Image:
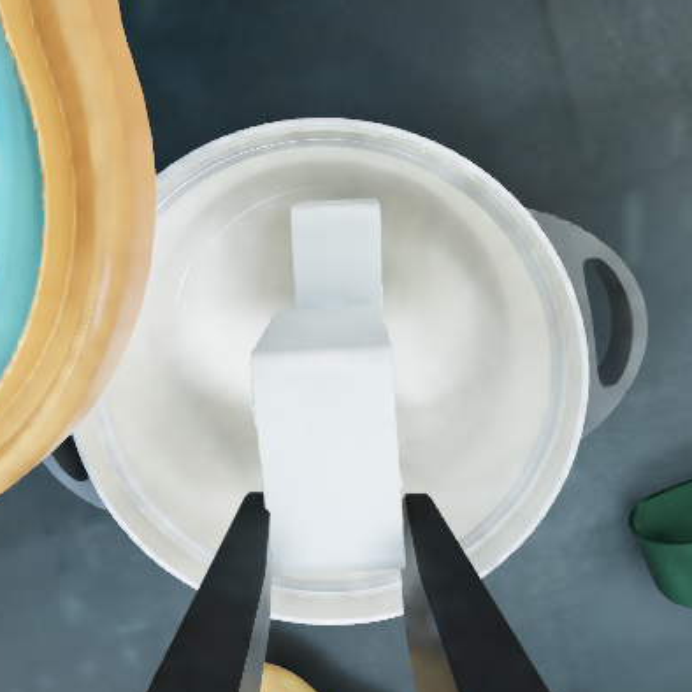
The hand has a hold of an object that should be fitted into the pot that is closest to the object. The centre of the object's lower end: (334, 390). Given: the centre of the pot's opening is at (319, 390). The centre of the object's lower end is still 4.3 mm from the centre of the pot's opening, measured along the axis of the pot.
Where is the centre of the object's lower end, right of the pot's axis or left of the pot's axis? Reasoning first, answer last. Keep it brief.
Leading end at (334, 390), pot at (319, 390)
Gap along the axis ≈ 4.3 mm
Pushed straight in, it lands at (334, 384)
Its miss has a component of 14.4 px right
Scale that way ≈ 4.58 px/mm
Offset = 14.4 / 4.58 = 3.1 mm
Answer: Right
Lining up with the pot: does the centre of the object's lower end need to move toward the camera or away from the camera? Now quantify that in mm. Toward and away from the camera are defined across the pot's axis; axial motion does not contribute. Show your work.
Leading end at (334, 390), pot at (319, 390)
Gap along the axis ≈ 4.3 mm
Pushed straight in, it lands at (334, 384)
Its miss has a component of 7.3 px toward the camera
Scale that way ≈ 4.4 px/mm
Offset = 7.3 / 4.4 = 1.7 mm
Answer: Away, 1.7 mm
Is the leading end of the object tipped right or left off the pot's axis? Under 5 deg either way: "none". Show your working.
Leading end at (334, 390)
30 mm back along its center line: (330, 449)
If it were straight, that would be at (329, 447)
The difference has a component of 1.3 px right
At about 6.17 px/mm, that's 1.3 / 6.17 = 0.2 mm
Its tail end leans asin(0.2 / 30) = 0° that way
Answer: none
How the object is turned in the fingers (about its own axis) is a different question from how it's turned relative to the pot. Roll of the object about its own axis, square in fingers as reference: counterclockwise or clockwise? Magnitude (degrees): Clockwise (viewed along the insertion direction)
Counterclockwise, 5 deg
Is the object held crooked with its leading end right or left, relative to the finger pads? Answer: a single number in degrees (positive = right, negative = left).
4
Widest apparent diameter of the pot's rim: 512 px
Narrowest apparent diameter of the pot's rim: 491 px
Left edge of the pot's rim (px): (69, 359)
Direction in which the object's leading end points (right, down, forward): [0.05, -0.19, 0.98]
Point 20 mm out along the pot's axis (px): (314, 423)
